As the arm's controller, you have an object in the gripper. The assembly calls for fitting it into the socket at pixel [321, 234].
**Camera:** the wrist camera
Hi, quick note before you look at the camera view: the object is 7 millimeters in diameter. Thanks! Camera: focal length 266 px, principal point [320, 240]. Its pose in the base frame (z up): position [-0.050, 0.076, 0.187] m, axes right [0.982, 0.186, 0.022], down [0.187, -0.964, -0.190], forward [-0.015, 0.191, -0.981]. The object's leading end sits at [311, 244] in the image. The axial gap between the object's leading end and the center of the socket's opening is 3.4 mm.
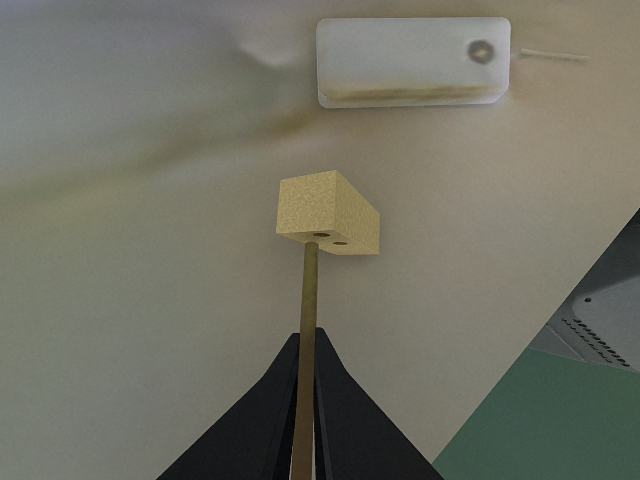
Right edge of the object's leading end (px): [318, 244]
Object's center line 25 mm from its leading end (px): [309, 293]
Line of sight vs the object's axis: 61.5°
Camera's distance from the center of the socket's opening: 12.5 cm
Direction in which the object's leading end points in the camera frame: [0.02, -0.87, 0.49]
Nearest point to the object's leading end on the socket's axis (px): [321, 241]
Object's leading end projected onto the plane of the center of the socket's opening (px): [312, 238]
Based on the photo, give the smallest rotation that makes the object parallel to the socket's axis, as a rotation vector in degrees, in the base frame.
[18, 2, -1]
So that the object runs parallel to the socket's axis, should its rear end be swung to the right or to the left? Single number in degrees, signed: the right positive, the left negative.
-1.1
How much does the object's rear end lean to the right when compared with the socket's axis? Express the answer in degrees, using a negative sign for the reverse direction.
1.1
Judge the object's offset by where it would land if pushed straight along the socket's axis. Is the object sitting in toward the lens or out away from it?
out
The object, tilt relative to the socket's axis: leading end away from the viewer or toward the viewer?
Away
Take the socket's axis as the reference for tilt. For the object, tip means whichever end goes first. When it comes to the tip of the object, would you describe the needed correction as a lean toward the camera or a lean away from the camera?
Toward
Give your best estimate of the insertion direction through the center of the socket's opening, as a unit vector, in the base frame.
[-0.13, 0.99, 0.00]
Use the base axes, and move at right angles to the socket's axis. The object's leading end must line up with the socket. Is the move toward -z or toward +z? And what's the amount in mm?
Hard to tell from this view: probably between 4.0 mm +z and 14.0 mm +z. A closer look or another angle would help.
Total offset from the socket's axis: 9.7 mm
